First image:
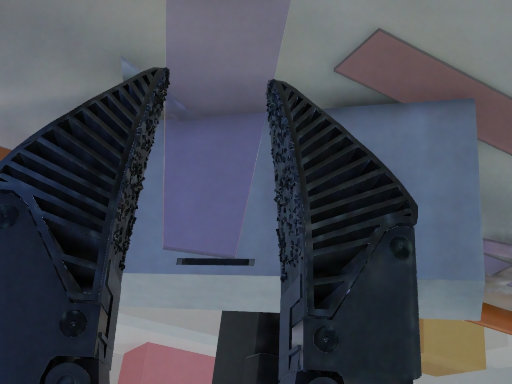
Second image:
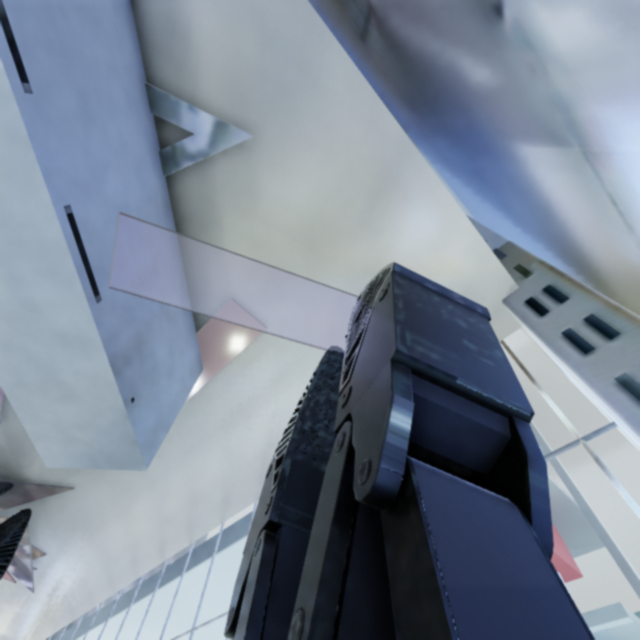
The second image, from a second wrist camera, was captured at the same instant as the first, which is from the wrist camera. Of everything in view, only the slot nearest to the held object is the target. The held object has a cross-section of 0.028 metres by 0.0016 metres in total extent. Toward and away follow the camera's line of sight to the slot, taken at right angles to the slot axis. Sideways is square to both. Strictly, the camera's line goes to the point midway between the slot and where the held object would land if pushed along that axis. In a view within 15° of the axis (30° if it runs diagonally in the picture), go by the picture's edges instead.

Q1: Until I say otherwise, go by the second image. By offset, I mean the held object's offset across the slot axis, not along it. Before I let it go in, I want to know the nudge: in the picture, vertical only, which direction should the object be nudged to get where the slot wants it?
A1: Down

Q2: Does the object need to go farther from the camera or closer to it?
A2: Farther from the camera, by 1.4 mm.

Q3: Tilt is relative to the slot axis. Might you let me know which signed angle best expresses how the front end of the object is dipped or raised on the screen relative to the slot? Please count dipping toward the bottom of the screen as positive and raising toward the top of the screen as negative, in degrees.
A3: -19°

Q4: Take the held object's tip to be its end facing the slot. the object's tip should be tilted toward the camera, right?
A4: no

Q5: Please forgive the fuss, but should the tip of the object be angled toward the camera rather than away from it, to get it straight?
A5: No

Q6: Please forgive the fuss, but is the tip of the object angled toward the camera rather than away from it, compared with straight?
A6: Yes
